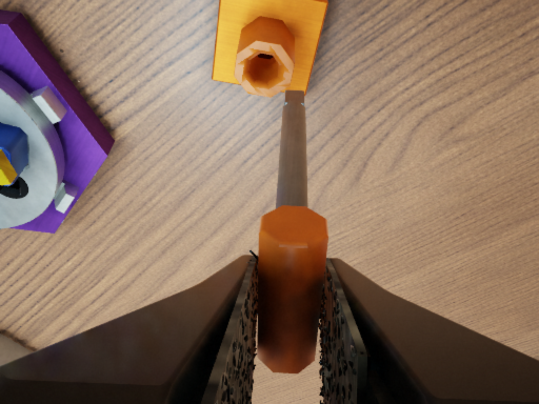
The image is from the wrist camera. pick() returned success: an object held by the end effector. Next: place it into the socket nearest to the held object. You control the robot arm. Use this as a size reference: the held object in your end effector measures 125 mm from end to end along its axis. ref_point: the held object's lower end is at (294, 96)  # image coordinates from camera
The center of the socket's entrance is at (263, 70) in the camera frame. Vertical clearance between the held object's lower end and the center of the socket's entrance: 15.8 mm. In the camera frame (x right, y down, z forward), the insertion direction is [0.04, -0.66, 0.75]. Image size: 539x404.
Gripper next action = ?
Swing the object's tail end 8° away from the camera, pivoting on its leading end. Move the object 14 mm left and 4 mm towards the camera. Then slide it straight in.
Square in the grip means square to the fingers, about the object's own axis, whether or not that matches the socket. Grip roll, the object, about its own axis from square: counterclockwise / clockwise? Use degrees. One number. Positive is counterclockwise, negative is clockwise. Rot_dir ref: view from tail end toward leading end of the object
-1
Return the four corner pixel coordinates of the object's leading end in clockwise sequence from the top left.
(286, 88), (303, 89), (302, 104), (285, 104)
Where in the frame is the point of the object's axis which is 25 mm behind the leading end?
(293, 121)
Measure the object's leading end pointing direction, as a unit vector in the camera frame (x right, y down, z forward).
[0.05, -0.56, 0.83]
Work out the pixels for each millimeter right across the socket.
2.2
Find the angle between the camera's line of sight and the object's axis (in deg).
22
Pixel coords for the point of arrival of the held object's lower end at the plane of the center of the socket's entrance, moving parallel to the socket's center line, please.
(294, 79)
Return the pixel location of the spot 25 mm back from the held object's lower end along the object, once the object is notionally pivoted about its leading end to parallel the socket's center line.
(294, 129)
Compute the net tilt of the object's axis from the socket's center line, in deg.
8
